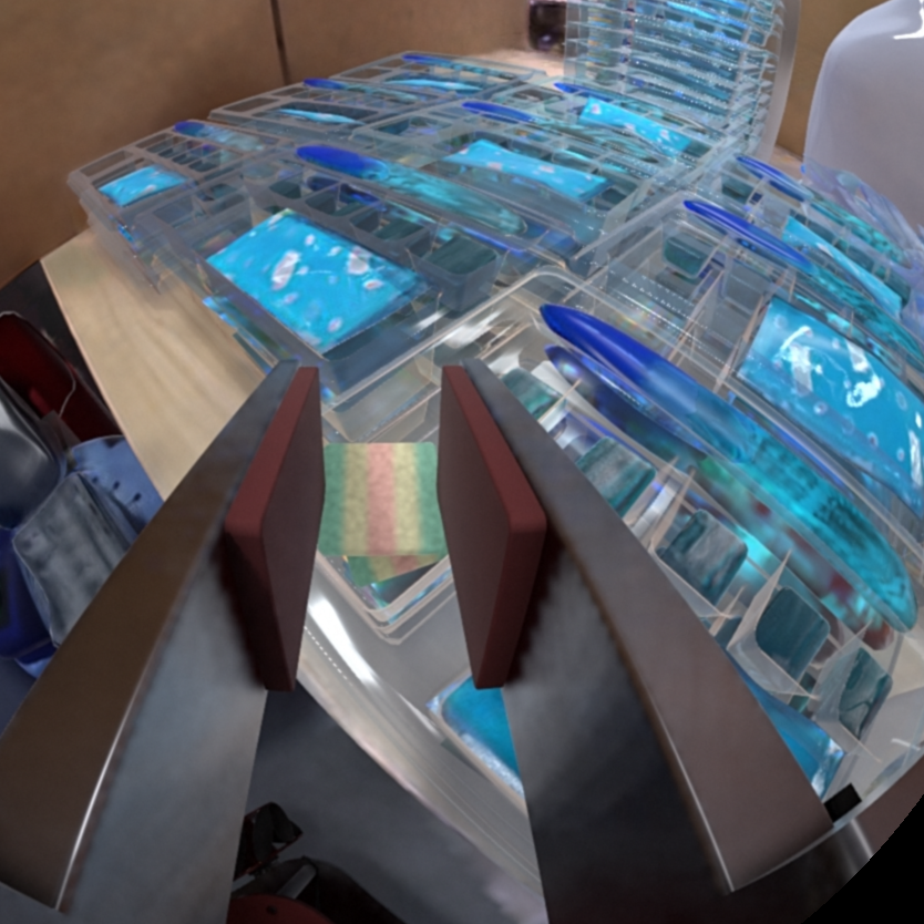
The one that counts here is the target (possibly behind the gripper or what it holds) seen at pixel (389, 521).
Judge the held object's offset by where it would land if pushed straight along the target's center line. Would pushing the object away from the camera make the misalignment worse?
No
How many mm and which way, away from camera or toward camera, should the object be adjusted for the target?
2 mm away from the camera.
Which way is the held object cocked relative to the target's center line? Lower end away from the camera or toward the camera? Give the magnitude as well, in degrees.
0 degrees
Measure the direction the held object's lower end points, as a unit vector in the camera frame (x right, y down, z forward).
[0.01, 0.66, 0.75]
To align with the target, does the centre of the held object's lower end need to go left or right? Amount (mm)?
Right, 1 mm
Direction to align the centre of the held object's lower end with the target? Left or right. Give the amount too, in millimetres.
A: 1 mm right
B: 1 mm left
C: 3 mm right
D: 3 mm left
A
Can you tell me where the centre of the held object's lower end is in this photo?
[380, 500]
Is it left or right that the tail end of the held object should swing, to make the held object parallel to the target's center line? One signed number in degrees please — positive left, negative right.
5
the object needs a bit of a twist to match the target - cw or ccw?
ccw
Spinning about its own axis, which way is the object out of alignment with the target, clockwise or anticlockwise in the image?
It's out clockwise.
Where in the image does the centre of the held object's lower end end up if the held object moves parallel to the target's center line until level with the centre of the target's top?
[386, 529]
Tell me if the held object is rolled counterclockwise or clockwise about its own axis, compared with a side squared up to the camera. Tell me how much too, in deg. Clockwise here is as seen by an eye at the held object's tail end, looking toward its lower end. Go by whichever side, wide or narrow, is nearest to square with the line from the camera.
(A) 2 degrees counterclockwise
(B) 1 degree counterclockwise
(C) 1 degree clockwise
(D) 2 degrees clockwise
A
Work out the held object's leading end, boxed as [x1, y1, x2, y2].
[319, 449, 444, 556]
